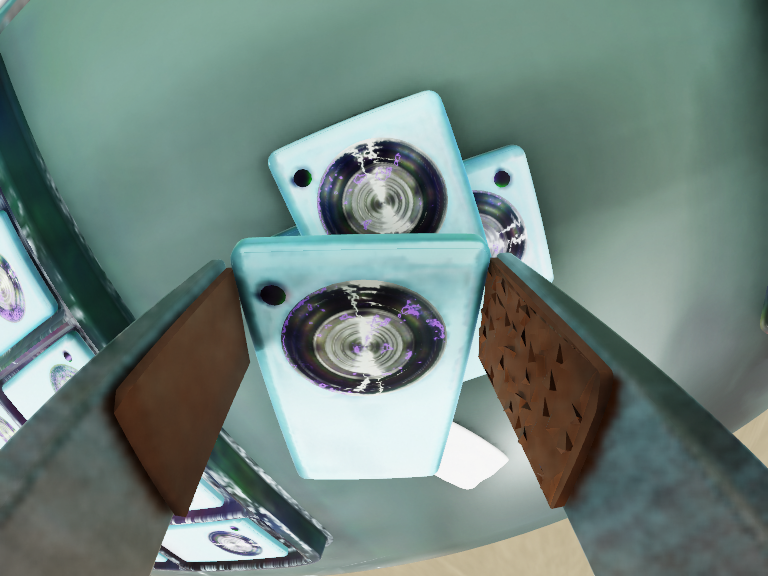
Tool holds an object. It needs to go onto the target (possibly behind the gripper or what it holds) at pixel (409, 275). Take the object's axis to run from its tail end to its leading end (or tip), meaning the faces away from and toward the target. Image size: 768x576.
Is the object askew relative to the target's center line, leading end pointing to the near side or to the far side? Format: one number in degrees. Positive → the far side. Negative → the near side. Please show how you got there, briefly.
If it were straight, the object would be seen about 41° from end-on
It's seen about 53° from end-on
Its tail end leans 53 - 41 = 12° to the far side, so its leading end points to the near side
Answer: -12
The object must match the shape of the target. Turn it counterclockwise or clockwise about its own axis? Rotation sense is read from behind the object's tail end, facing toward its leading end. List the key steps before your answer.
Across its leading end, its midline runs from (273, 388) to (456, 384)
Matched to the target, that would run from (284, 407) to (455, 363)
So it's rolled about 21° clockwise
Answer: Counterclockwise
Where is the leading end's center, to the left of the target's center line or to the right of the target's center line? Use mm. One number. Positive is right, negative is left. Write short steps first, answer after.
Leading end at (364, 388), target at (409, 275)
Gap along the axis ≈ 26.5 mm
Pushed straight on, it lands at (365, 338)
Its miss has a component of 48.3 px left
Scale that way ≈ 2.96 px/mm
Offset = 48.3 / 2.96 = 16.3 mm
Answer: -16.3
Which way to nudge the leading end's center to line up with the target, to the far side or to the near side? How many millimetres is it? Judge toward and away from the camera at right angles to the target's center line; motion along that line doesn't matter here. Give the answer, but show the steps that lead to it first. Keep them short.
Leading end at (364, 388), target at (409, 275)
Gap along the axis ≈ 26.5 mm
Pushed straight on, it lands at (365, 338)
Its miss has a component of 60.3 px to the far side
Scale that way ≈ 2.57 px/mm
Offset = 60.3 / 2.57 = 23.5 mm
Answer: Near side, 23.5 mm
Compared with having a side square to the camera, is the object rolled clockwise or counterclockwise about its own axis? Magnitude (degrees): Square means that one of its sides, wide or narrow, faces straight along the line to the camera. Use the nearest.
Counterclockwise, 1 deg
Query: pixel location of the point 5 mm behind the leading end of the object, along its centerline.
(364, 401)
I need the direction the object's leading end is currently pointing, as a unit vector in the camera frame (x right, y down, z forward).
[-0.05, -0.62, 0.79]
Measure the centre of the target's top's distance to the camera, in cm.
12.8 cm
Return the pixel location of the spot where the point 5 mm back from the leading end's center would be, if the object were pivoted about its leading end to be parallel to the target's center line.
(364, 399)
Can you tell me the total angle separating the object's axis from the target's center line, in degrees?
11 deg
